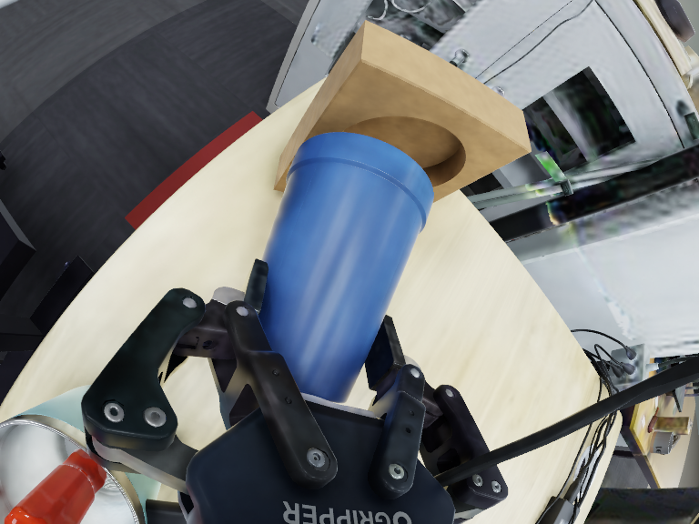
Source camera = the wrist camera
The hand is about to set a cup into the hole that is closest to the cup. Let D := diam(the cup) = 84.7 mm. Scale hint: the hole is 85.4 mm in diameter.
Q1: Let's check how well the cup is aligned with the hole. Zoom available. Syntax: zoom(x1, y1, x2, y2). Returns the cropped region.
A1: zoom(140, 0, 570, 430)
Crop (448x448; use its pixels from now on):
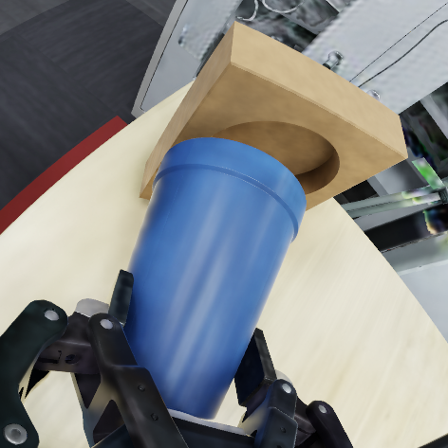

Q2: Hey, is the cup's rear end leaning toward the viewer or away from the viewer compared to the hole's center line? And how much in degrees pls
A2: toward, 6°

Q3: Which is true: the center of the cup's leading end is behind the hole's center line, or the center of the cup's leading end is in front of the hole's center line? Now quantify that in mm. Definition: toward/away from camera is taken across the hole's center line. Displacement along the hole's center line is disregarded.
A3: in front, 6.4 mm

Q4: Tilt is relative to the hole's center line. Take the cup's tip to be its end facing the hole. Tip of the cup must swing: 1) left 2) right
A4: 1

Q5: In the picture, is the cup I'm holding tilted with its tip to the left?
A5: No
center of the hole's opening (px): (268, 166)
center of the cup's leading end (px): (232, 190)
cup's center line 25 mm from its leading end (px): (218, 227)
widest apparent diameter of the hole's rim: 141 px
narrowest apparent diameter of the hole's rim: 78 px
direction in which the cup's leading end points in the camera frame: [0.32, -0.89, 0.33]
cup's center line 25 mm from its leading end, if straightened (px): (228, 231)
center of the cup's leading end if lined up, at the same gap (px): (268, 197)
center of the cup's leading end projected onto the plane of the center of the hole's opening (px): (234, 158)
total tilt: 14°
